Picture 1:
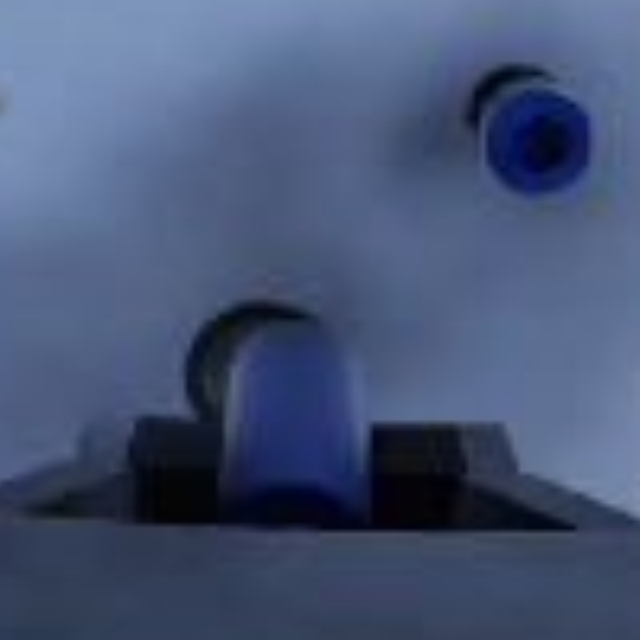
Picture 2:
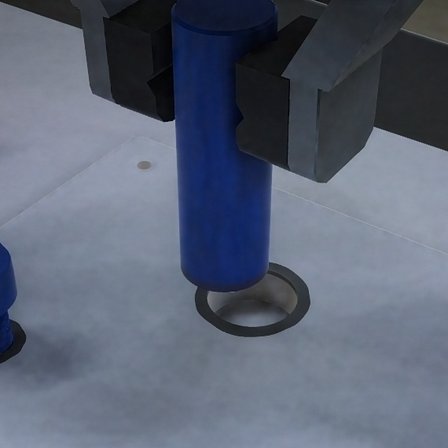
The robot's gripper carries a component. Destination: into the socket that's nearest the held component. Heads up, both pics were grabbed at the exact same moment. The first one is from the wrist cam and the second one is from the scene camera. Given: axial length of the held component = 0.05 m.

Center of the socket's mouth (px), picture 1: [266, 379]
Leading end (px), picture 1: [294, 376]
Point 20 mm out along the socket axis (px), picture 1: [264, 439]
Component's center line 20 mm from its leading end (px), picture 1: [294, 437]
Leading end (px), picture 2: [224, 265]
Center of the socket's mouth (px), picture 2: [252, 296]
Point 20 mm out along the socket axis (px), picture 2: [253, 210]
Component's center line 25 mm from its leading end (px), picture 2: [224, 149]
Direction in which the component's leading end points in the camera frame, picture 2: [0.02, 0.75, 0.66]
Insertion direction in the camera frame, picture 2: [0.03, 0.76, 0.65]
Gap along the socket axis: 8 mm
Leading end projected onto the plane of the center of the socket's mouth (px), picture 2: [224, 299]
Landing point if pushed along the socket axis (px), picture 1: [294, 353]

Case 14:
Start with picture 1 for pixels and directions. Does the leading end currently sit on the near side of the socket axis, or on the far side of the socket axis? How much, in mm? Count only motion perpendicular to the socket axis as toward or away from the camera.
4 mm to the near side

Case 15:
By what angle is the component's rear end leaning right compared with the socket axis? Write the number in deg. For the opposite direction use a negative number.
0

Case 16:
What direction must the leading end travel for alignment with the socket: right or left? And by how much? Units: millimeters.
4 mm left

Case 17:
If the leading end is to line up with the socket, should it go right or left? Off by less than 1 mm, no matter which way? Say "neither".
Left
